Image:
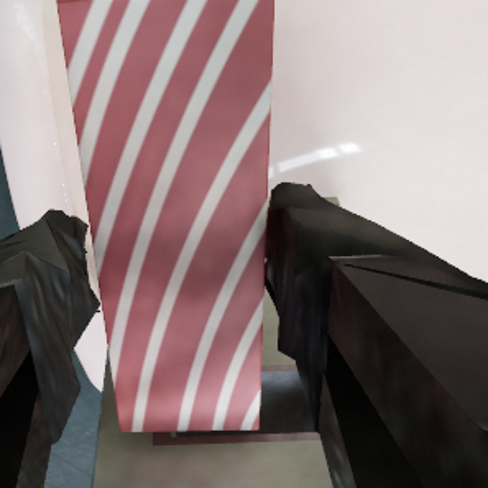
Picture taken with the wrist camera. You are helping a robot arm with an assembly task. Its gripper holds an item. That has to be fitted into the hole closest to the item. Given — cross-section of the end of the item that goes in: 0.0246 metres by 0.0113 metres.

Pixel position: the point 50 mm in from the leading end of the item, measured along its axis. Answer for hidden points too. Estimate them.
(172, 169)
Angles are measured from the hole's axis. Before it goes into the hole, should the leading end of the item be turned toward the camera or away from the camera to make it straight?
away
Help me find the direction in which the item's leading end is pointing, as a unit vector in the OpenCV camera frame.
[0.05, 0.84, 0.54]
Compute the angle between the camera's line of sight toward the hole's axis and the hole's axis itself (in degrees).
37 degrees
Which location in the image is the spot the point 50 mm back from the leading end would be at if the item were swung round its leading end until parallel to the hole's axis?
(174, 176)
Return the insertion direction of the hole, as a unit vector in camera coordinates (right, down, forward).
[0.05, 0.82, 0.57]
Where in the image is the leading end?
(189, 405)
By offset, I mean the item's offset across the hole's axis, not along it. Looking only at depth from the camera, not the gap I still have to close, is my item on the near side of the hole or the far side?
It's on the near side.
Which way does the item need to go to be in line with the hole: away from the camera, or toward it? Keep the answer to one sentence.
It needs to go away from the camera.
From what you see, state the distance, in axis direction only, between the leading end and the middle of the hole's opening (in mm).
2 mm
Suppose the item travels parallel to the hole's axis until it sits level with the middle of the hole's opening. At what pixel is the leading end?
(190, 413)
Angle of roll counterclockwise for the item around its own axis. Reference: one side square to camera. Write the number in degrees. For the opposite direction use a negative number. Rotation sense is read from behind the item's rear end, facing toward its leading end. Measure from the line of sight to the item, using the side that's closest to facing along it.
-4
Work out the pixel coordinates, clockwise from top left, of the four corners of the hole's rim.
(170, 375), (308, 370), (322, 432), (170, 437)
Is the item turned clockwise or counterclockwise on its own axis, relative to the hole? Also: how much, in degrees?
Clockwise, 1 degree
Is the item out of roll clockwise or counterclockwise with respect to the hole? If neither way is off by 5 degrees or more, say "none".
none
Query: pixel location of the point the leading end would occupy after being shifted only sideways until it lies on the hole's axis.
(242, 394)
